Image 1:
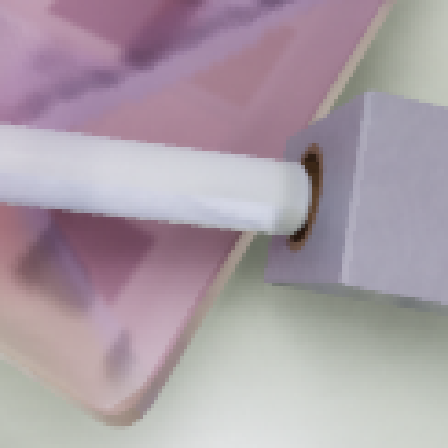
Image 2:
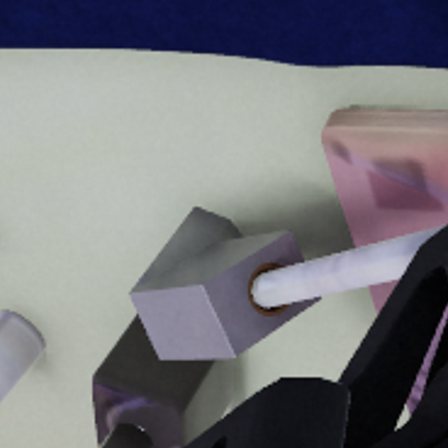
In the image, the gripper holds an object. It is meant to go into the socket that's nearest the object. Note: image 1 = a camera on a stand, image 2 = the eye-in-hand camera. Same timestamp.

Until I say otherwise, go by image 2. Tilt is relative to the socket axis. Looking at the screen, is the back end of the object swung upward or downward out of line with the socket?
upward
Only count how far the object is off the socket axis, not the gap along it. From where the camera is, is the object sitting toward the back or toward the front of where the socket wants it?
front
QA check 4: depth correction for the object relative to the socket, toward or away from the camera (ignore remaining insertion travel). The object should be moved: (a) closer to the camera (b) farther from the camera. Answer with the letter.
b
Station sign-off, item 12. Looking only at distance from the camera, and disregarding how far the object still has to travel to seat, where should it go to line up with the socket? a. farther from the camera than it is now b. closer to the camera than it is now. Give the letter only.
a
